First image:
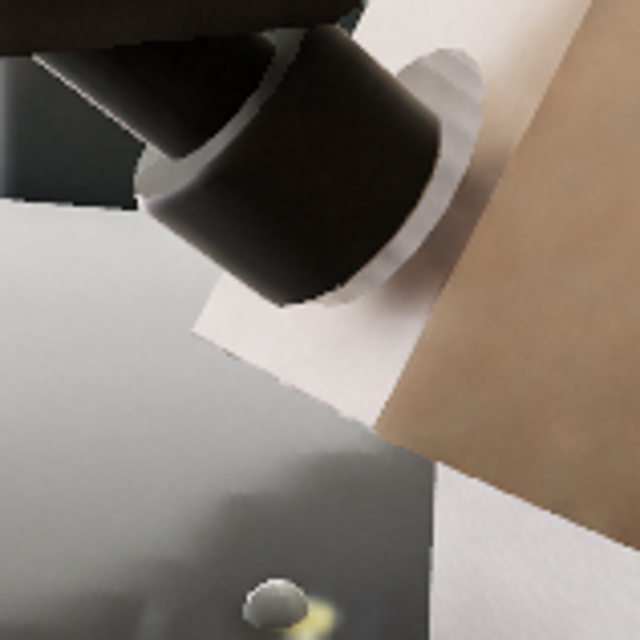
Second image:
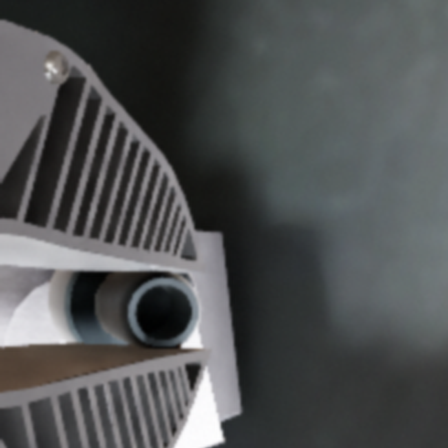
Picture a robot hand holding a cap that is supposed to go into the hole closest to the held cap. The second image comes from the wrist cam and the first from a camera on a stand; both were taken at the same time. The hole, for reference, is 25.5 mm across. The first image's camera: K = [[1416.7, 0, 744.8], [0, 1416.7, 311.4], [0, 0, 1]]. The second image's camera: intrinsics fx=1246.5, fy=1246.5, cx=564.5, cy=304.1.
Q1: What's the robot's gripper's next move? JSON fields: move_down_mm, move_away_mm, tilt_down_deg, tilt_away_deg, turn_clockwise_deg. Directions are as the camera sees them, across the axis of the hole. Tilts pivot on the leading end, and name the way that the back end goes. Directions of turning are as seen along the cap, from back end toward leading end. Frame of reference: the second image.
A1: {"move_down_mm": 8.8, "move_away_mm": -2.5, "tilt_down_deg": -4, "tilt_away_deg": 8, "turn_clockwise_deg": 0}
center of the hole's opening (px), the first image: (386, 174)
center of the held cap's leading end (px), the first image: (358, 211)
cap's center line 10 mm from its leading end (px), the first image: (261, 132)
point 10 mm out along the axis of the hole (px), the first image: (289, 116)
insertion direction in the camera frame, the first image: [0.64, 0.42, 0.64]
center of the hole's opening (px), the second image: (85, 350)
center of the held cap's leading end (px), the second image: (112, 298)
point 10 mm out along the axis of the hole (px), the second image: (108, 352)
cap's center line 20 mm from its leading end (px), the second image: (144, 307)
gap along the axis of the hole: 4 mm
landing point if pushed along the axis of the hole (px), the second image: (102, 298)
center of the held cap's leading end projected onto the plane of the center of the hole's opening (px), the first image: (400, 234)

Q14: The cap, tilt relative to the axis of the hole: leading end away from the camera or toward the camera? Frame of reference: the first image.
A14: toward
